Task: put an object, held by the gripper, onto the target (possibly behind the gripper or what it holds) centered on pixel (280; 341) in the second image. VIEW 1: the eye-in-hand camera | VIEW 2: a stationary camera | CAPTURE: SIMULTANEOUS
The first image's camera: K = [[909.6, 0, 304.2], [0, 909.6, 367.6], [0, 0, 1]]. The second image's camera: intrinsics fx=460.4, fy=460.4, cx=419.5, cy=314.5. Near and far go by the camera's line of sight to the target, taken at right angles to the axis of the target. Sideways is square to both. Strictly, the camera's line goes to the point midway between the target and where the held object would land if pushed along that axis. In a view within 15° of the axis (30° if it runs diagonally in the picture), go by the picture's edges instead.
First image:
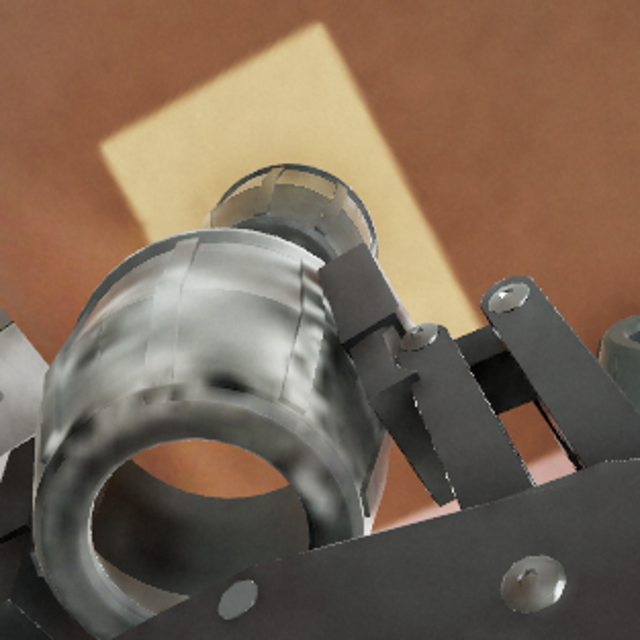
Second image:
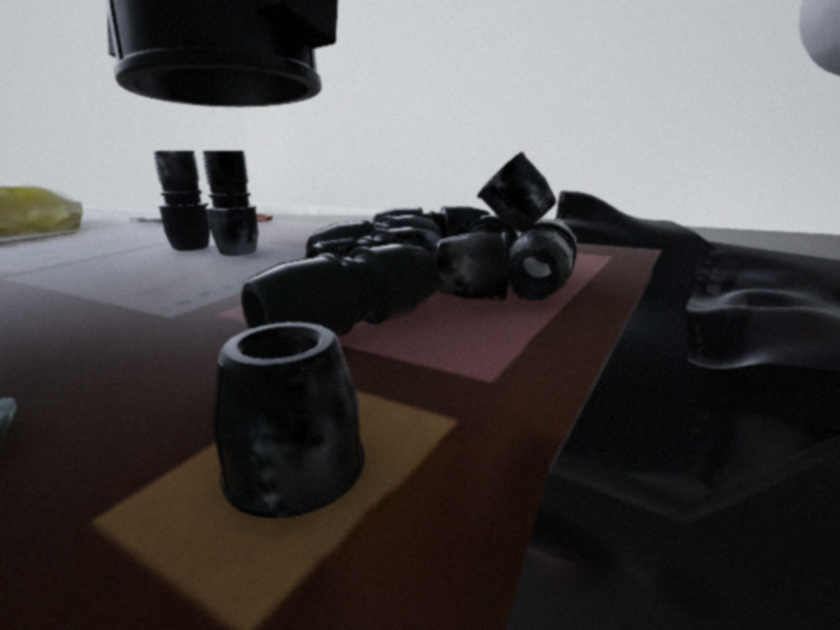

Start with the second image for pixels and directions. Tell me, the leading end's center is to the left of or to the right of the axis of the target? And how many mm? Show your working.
Leading end at [226, 89], target at [280, 341]
Gap along the axis ≈ 68.7 mm
Pushed straight on, it lands at [261, 343]
Its miss has a component of 18.7 px to the left
Scale that way ≈ 3.49 px/mm
Offset = 18.7 / 3.49 = 5.4 mm
So: left, 5.4 mm

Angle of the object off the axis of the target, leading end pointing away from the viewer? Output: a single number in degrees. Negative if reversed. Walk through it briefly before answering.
Leading end at [226, 89]
10 mm back along its center line: [220, 44]
If it were straight, that would be at [220, 43]
The difference has a component of 0.9 px away from the viewer
At about 0.83 px/mm, that's 0.9 / 0.83 = 1.1 mm
Its rear end leans asin(1.1 / 10) = 6° that way, so its leading end points toward the viewer
So: -6

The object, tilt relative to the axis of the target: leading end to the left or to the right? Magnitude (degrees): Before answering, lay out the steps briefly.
Leading end at [226, 89]
10 mm back along its center line: [220, 44]
If it were straight, that would be at [220, 43]
The difference has a component of 0.0 px to the left
At about 4.46 px/mm, that's 0.0 / 4.46 = 0.0 mm
Its rear end leans asin(0.0 / 10) = 0° that way
So: 0°
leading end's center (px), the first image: [226, 380]
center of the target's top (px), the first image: [270, 294]
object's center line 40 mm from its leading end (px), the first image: [203, 515]
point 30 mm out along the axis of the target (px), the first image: [251, 335]
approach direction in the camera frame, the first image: [0.09, -0.33, 0.94]
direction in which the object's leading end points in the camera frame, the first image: [-0.02, -0.36, 0.93]
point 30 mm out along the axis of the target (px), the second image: [268, 242]
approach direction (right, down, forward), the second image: [0.01, 0.94, 0.35]
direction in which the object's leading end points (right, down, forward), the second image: [0.04, 0.97, 0.25]
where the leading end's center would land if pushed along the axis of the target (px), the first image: [278, 272]

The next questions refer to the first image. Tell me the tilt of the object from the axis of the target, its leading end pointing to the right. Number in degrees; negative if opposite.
-6

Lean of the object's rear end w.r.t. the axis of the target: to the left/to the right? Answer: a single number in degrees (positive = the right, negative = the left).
6
